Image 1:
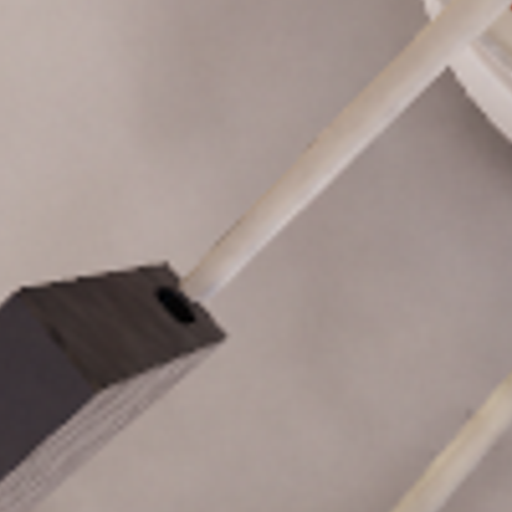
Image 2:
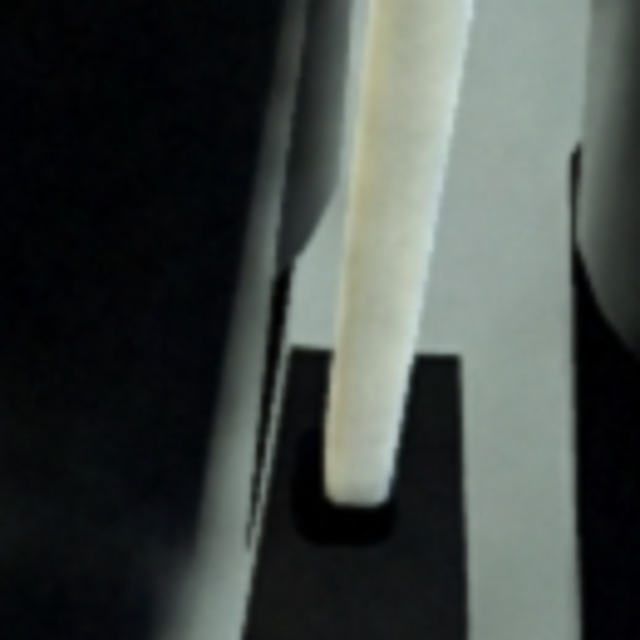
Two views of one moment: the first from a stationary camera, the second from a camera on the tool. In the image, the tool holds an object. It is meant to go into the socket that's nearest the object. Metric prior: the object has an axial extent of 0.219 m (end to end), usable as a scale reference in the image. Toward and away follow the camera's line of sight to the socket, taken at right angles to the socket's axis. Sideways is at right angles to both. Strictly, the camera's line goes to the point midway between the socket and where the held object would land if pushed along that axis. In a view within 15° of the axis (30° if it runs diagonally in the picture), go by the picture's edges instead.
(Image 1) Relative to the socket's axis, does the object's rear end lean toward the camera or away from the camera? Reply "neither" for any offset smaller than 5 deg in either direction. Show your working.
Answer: If it were straight, the object would be seen about 74° from end-on
It's seen about 60° from end-on
Its rear end leans 74 - 60 = 14° toward the camera, so its leading end points away from the camera
=> toward
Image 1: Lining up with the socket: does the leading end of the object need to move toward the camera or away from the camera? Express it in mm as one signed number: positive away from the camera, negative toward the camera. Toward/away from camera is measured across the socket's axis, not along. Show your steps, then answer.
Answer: Image 1: leading end at (196, 290), socket at (175, 306)
Image 2: leading end at (358, 453), socket at (345, 487)
Let g be the gap along the axis, d the offset away from image 1's camera, and s the offset downward in image 1
s ≈ 0.3 mm
In image 1 it looks 3.0 mm out along the axis: 0.95 g + 0.3 d = 3.0
In image 2 it looks 1.7 mm out along the axis: 0.6 g + 0.77 d + 0.21 s = 1.7
Solving: g = 3.3 mm, d = -0.4 mm
=> 0.4
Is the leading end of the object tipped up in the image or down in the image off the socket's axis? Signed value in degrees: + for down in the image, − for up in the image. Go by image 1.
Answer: 4
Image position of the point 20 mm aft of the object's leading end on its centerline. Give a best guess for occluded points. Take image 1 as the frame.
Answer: (308, 173)
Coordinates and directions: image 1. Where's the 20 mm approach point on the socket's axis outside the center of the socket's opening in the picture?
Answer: (303, 193)
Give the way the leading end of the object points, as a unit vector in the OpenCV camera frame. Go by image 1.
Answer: [-0.60, 0.55, 0.57]
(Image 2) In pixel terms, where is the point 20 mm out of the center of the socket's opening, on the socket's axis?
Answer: (383, 223)
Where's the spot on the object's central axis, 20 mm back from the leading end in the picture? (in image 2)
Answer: (380, 274)
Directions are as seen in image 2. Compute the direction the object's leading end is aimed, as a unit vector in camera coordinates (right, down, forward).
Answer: [-0.06, 0.63, 0.78]
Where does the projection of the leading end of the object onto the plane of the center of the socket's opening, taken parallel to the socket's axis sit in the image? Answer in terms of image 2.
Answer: (352, 494)
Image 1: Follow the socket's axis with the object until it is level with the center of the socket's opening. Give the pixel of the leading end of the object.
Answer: (176, 308)
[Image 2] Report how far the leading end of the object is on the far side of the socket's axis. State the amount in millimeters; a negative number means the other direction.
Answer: -0.4
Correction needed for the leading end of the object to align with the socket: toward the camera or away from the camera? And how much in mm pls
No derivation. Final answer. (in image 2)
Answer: away, 0.4 mm
